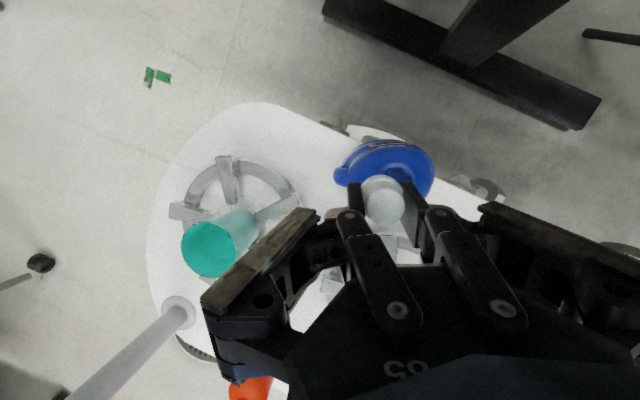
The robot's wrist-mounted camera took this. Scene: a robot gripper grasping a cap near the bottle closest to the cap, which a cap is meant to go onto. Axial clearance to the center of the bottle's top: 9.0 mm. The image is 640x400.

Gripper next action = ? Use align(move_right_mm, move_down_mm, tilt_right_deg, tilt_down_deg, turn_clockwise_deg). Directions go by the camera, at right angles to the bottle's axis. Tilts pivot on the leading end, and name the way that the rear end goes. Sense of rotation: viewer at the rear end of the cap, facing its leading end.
align(10.5, -5.7, -5, -4, 0)
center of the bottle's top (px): (397, 184)
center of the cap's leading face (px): (379, 195)
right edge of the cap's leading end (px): (401, 195)
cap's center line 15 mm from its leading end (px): (383, 202)
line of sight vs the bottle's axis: 10 degrees
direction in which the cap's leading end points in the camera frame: [0.06, -0.26, 0.96]
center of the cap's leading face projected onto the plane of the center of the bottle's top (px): (378, 193)
